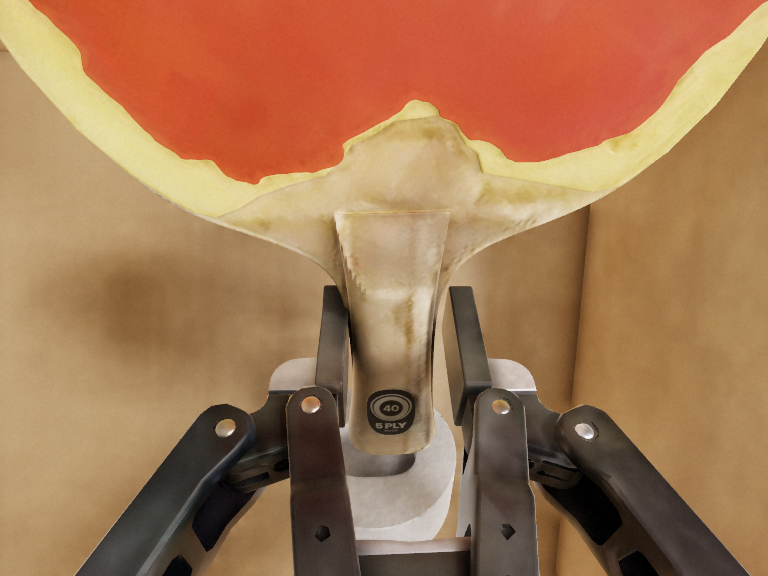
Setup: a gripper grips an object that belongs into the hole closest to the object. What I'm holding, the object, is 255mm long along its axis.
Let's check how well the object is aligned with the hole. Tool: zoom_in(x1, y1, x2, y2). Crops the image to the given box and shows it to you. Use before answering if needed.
zoom_in(100, 116, 560, 576)
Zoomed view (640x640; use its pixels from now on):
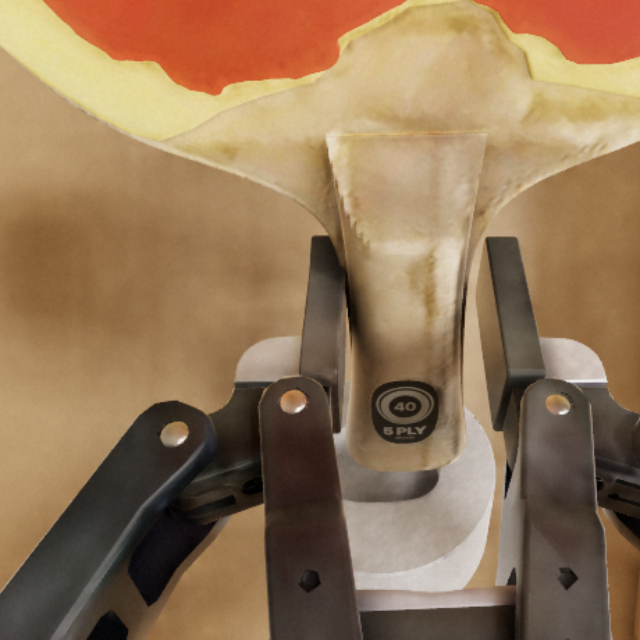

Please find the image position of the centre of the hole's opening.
[381, 462]

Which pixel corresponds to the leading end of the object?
[405, 433]

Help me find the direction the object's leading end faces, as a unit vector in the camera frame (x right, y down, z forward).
[-0.01, 0.73, 0.68]

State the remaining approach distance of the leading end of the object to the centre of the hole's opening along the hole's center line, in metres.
0.0145 m

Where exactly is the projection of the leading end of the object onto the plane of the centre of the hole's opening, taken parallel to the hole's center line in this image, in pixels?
[405, 463]

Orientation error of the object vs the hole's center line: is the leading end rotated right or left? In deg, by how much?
left, 1°

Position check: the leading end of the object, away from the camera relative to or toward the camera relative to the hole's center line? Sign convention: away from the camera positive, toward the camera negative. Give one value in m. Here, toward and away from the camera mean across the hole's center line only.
-0.0006

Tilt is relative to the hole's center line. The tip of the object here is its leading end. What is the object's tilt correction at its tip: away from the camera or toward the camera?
The tip needs 5° toward the camera.

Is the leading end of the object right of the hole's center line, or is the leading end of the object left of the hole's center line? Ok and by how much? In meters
right, 0.0068 m
